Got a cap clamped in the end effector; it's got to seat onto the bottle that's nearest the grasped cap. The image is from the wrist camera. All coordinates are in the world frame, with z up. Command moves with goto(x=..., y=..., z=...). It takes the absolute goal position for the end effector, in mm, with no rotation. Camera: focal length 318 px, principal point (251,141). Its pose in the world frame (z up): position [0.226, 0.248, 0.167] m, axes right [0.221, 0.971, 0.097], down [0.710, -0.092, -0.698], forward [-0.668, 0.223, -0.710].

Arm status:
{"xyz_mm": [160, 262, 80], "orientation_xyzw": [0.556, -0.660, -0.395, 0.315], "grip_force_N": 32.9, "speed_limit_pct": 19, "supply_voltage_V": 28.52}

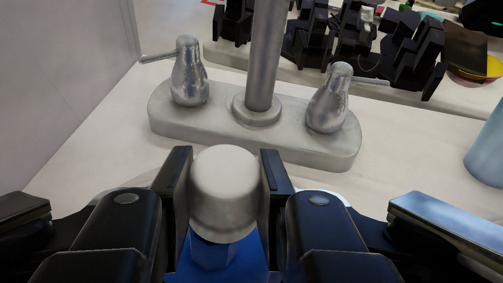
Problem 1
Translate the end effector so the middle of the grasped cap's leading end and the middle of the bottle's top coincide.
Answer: goto(x=157, y=259, z=66)
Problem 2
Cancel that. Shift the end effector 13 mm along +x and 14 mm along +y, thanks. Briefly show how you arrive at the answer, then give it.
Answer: Now at [160, 262, 80]
Move by [13, 14, 0]
x: 160 + 13 = 173
y: 262 + 14 = 276
z: 80 + 0 = 80
Final answer: goto(x=173, y=276, z=80)
